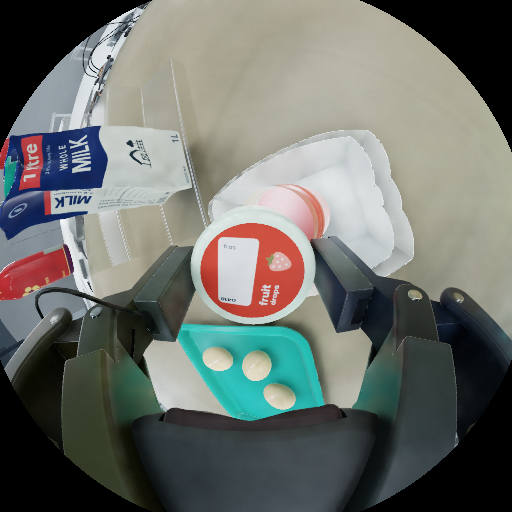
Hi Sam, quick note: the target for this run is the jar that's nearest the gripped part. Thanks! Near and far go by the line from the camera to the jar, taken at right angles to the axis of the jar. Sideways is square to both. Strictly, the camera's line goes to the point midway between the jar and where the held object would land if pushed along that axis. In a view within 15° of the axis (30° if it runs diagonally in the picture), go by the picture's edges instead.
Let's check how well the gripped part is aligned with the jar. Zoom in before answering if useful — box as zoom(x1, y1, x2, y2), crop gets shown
zoom(160, 130, 400, 370)
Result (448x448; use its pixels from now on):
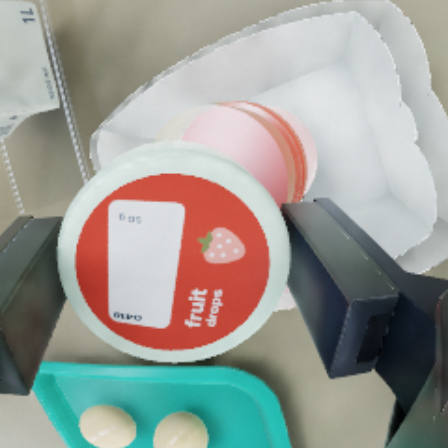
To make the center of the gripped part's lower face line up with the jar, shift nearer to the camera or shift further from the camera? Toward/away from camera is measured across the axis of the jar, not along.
Nearer
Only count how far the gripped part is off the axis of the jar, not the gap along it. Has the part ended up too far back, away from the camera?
Yes
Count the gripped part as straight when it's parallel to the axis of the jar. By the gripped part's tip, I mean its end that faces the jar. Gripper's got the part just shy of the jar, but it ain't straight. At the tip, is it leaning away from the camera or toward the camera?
Away
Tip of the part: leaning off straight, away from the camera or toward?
Away
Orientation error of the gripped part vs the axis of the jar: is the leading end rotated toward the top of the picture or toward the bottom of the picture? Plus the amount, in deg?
Up, 15°
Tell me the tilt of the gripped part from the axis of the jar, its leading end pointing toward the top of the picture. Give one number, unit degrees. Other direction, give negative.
+15
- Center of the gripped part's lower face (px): [174, 243]
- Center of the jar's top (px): [211, 182]
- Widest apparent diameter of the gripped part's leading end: 200 px
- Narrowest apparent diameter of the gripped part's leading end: 187 px
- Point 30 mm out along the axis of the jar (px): [164, 204]
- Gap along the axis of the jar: 20.0 mm
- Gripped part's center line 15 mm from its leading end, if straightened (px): [145, 264]
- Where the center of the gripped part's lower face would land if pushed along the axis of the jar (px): [202, 223]
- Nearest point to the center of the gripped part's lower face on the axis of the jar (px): [183, 196]
